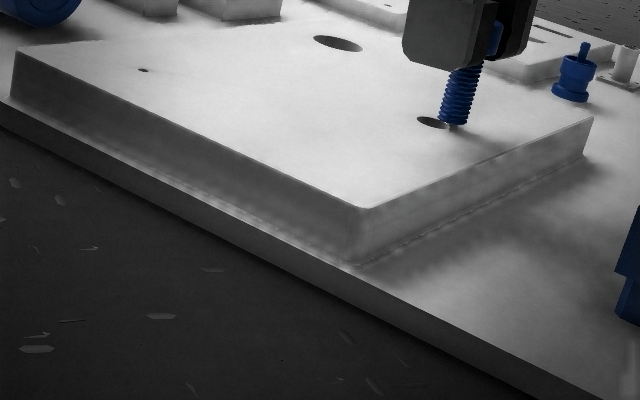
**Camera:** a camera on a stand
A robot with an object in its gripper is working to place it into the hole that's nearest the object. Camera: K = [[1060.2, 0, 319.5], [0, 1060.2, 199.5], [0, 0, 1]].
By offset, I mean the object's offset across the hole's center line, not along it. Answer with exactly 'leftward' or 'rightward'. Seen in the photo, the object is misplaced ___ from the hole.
rightward

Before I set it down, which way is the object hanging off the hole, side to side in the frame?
Right

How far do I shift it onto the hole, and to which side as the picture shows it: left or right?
4.6 mm to the left
